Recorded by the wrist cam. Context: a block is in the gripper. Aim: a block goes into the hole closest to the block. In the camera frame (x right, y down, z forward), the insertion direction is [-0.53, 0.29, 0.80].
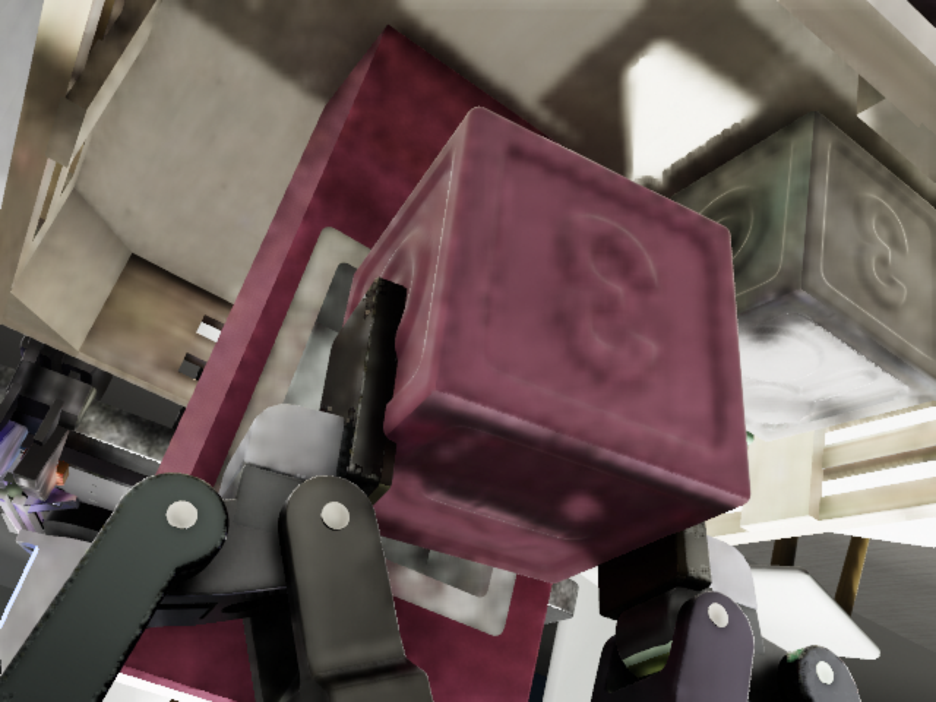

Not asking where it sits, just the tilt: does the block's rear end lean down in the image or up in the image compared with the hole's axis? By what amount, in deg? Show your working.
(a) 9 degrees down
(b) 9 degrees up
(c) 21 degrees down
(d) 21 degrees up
Leading end at (449, 425)
50 mm back along its center line: (592, 309)
If it were straight, that would be at (614, 356)
The difference has a component of 51.6 px up in the image
At about 6.41 px/mm, that's 51.6 / 6.41 = 8.0 mm
Its rear end leans asin(8.0 / 50) = 9° that way, so its leading end points down in the image
Answer: b
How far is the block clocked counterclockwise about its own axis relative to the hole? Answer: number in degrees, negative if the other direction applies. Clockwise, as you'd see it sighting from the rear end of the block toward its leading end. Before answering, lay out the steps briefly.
Across its leading end, its midline runs from (326, 384) to (559, 463)
Matched to the hole, that would run from (329, 373) to (558, 473)
So it's rolled about 5° counterclockwise
Answer: 5
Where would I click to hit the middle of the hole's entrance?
(411, 427)
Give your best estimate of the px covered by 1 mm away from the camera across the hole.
4.0
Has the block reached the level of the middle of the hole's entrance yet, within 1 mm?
No
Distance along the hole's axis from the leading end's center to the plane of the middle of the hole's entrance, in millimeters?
12.8 mm
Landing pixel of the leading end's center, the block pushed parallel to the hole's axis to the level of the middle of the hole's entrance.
(418, 438)
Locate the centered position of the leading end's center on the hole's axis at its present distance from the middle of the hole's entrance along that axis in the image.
(442, 413)
